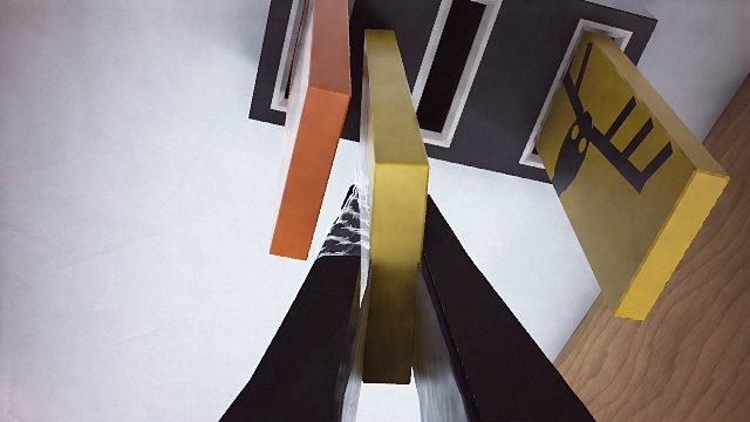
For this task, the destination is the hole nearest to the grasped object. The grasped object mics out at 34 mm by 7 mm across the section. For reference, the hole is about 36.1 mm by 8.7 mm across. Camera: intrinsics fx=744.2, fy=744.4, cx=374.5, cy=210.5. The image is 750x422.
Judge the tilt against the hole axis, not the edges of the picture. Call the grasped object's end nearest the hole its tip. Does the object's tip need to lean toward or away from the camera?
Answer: It needs to lean toward the camera.

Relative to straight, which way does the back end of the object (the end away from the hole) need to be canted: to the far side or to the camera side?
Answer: Far side

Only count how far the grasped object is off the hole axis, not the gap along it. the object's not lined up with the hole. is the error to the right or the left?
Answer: to the left

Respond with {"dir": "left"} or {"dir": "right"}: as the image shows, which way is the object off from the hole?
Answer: {"dir": "left"}

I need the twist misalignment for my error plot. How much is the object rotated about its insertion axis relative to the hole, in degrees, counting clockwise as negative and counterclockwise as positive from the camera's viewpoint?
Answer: 11.2°

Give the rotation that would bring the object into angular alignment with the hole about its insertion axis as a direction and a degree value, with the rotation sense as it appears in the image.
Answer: clockwise 11.2 deg

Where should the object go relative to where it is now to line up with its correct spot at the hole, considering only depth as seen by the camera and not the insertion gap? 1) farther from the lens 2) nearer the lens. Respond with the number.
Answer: 2

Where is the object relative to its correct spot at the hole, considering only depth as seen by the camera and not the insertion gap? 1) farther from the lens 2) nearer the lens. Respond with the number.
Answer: 1

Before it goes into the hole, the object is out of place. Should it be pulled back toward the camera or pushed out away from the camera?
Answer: Pulled back
